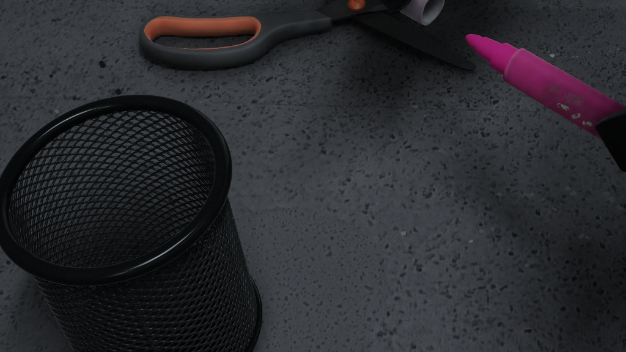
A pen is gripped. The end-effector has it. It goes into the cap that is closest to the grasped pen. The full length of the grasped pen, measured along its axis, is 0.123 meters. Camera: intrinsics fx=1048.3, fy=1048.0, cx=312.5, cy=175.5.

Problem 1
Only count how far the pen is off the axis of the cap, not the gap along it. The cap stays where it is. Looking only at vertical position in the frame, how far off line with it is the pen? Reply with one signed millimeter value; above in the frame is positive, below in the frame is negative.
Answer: -3.1 mm
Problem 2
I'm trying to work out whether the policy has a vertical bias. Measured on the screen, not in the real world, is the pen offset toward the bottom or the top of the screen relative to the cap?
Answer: Bottom
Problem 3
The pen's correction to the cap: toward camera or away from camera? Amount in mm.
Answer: Toward camera, 4.2 mm.
